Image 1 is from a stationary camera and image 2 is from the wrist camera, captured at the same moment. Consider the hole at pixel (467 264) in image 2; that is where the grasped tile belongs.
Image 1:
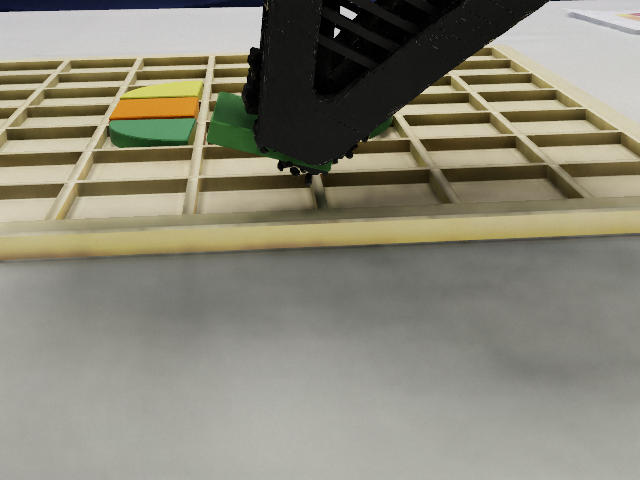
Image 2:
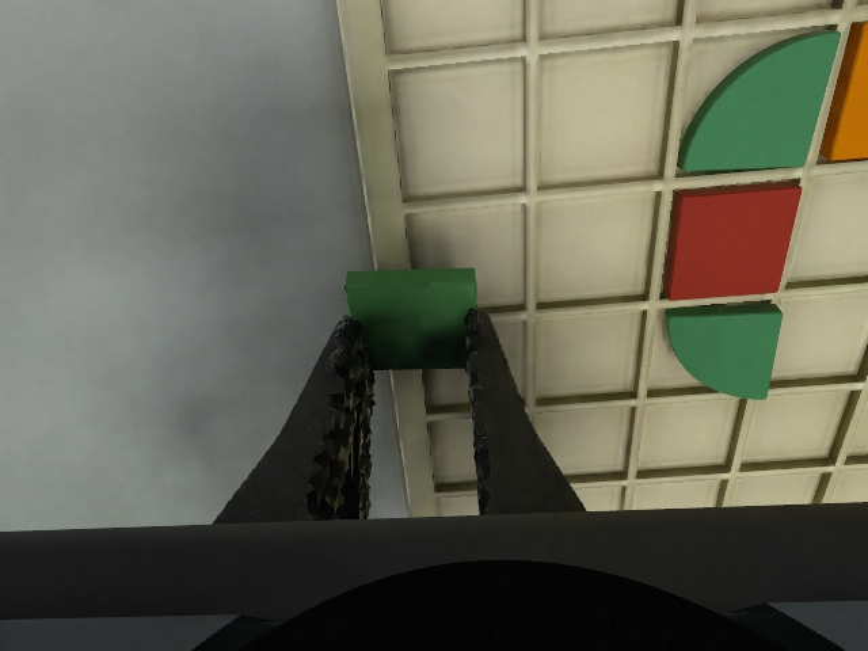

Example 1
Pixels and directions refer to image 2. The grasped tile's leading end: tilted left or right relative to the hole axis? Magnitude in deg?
Right, 1.3°
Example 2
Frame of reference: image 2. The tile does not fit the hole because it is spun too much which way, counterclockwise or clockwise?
clockwise
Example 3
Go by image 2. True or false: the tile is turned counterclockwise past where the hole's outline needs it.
False
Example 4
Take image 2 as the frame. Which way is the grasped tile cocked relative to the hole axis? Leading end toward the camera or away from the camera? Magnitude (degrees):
Toward, 15.8°
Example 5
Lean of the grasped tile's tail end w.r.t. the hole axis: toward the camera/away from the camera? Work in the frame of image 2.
Away
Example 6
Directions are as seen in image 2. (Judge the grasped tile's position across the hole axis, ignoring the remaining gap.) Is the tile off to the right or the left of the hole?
It's off to the left.
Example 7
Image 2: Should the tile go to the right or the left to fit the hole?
It should go to the right.
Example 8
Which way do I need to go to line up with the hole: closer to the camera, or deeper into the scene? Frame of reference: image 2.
Closer to the camera.
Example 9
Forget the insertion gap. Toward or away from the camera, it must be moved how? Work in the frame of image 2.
Toward the camera
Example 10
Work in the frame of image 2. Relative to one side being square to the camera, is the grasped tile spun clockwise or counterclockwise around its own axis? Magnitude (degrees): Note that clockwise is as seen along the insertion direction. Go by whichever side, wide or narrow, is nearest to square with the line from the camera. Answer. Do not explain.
Counterclockwise, 6.1°
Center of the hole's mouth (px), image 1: x=254, y=193
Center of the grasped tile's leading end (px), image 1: x=269, y=140
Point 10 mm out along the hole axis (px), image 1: x=253, y=151
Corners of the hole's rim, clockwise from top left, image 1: x=197, y=178, x=310, y=173, x=318, y=209, x=191, y=214
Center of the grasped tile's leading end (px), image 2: x=415, y=314
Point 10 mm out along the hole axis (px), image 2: x=469, y=283
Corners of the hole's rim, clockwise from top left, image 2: x=402, y=212, x=526, y=202, x=526, y=311, x=414, y=320
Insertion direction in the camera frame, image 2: [0.00, -0.50, 0.87]
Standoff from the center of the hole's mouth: 16 mm
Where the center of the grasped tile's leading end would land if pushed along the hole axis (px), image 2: x=417, y=283
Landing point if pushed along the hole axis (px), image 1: x=272, y=209
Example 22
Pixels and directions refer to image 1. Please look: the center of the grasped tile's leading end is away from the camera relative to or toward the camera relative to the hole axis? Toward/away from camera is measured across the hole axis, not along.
Toward
